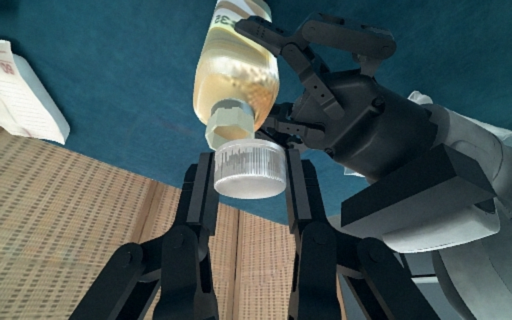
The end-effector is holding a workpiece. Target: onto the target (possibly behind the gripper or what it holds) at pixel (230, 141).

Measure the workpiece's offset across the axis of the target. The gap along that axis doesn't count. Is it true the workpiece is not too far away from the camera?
Yes
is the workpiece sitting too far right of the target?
yes
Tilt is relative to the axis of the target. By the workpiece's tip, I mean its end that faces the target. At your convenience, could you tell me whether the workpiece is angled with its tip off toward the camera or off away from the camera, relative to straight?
Toward
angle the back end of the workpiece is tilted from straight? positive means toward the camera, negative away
-8.5°
